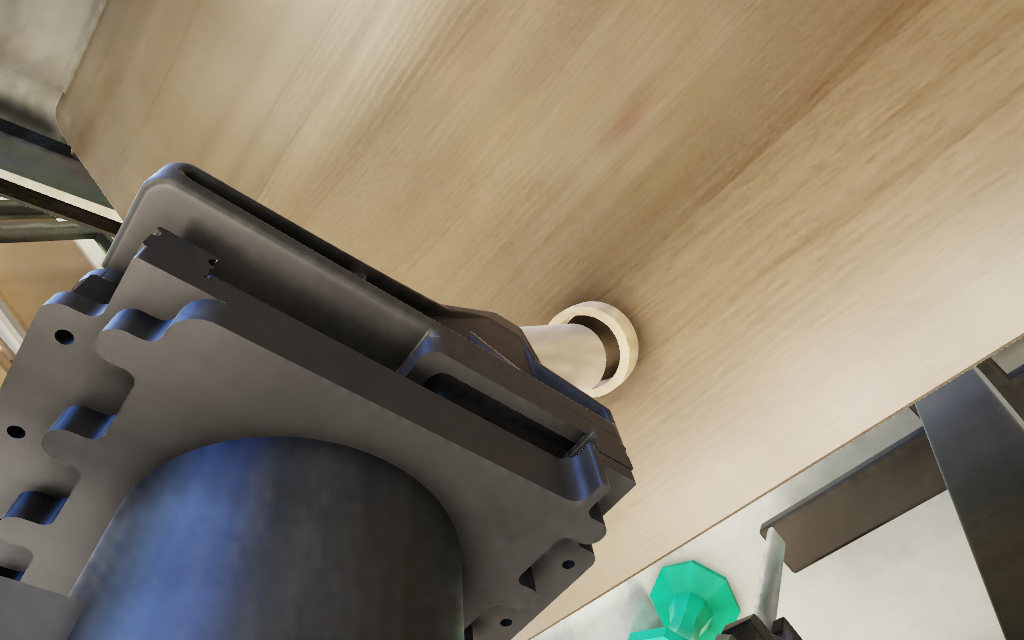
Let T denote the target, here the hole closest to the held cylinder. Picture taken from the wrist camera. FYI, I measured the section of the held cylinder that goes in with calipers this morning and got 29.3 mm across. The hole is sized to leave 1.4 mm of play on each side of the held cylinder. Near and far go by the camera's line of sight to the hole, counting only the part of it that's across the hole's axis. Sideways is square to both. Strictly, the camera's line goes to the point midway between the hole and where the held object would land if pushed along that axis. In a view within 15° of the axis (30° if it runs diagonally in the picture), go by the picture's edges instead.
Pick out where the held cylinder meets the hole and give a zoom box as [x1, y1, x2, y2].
[490, 290, 620, 420]
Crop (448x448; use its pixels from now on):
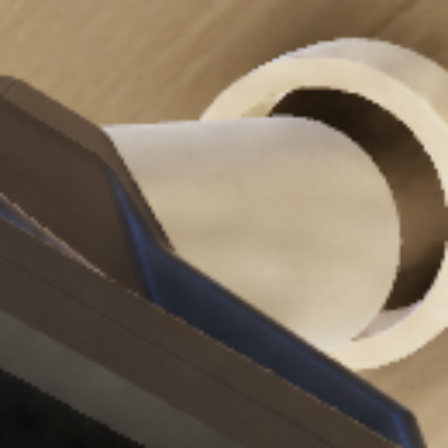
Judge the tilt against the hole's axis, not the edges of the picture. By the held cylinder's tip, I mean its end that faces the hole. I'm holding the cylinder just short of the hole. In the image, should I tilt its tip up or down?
Up
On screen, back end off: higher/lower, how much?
Higher, 8°
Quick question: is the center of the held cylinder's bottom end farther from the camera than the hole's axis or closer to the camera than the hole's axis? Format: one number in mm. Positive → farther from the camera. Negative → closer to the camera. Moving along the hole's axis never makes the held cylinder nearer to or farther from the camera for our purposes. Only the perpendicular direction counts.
0
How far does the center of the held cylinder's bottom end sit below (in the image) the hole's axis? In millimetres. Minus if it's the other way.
0
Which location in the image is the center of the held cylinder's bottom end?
[287, 236]
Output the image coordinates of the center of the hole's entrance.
[323, 215]
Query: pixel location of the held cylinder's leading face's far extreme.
[193, 293]
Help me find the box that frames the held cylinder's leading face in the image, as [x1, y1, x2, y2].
[178, 116, 402, 357]
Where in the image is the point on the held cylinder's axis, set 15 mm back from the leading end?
[236, 246]
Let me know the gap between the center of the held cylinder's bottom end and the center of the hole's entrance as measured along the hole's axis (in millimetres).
12
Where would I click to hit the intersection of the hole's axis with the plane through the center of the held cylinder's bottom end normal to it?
[288, 236]
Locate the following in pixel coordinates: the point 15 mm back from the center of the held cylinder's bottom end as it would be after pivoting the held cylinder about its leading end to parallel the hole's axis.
[240, 266]
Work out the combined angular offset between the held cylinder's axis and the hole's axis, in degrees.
9
